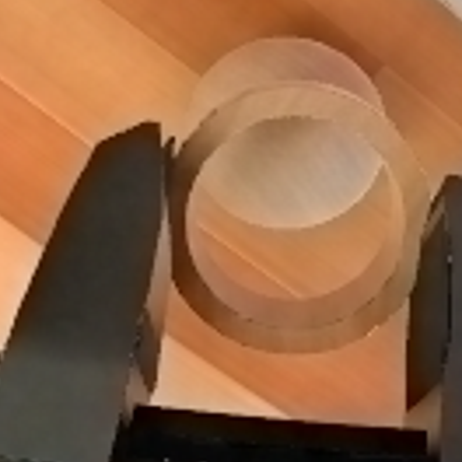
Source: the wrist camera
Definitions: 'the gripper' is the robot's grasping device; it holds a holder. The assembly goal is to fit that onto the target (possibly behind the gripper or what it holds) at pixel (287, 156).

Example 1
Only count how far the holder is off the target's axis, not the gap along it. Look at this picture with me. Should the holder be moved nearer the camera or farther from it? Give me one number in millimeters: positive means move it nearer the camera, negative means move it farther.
+1 mm
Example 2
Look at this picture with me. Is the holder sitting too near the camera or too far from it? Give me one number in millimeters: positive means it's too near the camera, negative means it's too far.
-1 mm
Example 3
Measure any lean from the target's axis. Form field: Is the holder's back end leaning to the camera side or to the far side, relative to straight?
The back end leans 7° to the camera side.
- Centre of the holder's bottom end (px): [293, 204]
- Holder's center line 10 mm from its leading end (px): [295, 217]
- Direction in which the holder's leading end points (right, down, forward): [-0.02, -0.18, 0.98]
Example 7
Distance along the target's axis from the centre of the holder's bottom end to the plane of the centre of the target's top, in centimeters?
Can't tell exactly at this size: roughly 1.2 to 3.1 cm. A closer look would help.
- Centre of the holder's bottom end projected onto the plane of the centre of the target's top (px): [287, 162]
